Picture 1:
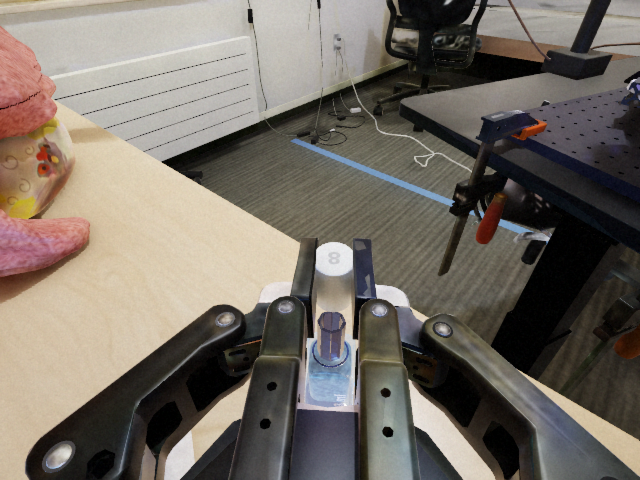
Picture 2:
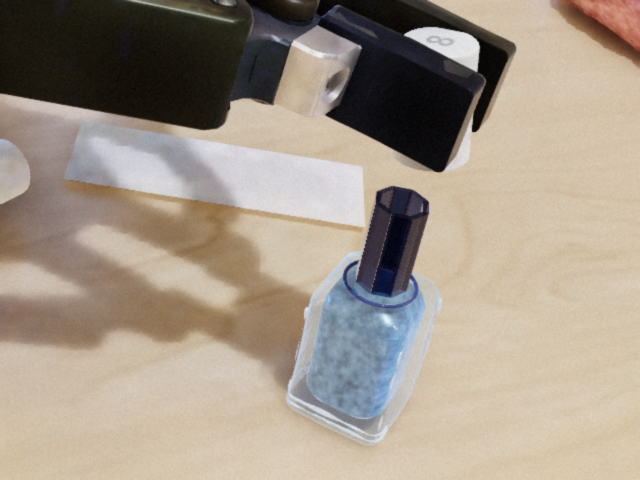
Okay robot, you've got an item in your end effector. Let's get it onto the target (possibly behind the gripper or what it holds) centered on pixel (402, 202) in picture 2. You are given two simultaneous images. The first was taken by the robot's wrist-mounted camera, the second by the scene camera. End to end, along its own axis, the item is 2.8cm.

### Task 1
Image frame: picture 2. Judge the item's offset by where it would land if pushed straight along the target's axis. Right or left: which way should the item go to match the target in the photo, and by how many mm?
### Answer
Left, 3.1 mm
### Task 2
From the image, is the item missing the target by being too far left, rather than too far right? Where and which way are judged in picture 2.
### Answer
No
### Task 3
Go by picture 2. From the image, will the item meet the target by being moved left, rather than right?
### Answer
Yes
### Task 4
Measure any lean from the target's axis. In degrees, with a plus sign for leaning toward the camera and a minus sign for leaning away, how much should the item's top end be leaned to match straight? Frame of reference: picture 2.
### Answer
+3°
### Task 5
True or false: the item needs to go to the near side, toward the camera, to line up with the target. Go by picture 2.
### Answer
False
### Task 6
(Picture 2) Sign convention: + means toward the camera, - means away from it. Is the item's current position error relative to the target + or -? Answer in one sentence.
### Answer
The error is +.
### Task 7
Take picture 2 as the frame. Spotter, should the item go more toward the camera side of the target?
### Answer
No
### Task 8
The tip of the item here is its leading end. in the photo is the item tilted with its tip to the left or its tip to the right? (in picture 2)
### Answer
right
